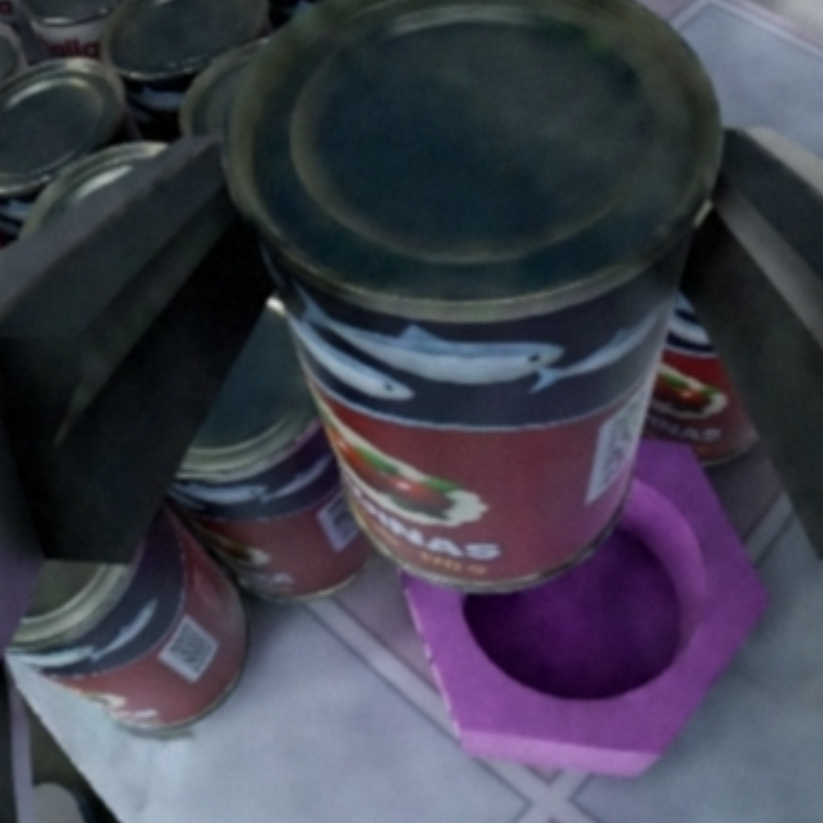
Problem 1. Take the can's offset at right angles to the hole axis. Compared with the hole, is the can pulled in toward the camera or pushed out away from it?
Pushed out
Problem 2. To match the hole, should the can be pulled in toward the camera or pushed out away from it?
Pulled in
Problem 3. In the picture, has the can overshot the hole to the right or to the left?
It has overshot to the left.
